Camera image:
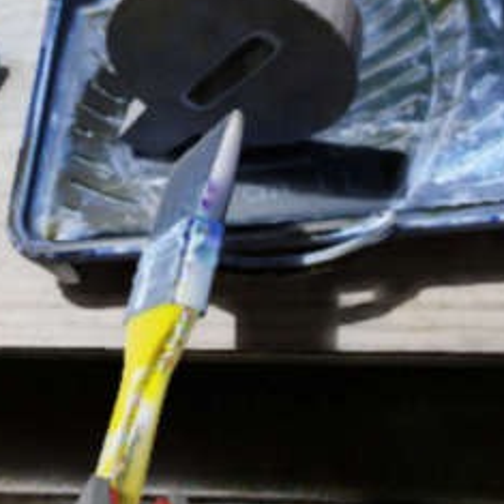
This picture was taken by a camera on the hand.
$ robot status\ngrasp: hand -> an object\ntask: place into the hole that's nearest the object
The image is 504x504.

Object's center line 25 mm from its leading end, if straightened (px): (190, 200)
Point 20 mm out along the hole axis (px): (214, 118)
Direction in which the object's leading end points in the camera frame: [0.21, -0.85, 0.49]
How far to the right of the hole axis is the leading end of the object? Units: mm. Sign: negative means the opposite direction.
-0.3
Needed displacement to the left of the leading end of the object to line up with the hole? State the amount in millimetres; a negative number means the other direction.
-0.3
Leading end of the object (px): (207, 140)
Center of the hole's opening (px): (226, 74)
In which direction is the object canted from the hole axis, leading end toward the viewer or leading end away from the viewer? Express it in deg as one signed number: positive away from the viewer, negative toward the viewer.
1
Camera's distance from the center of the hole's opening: 21.3 cm
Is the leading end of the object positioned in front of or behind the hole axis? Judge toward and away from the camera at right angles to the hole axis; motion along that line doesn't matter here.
Behind
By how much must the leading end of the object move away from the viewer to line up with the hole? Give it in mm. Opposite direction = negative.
-8.6
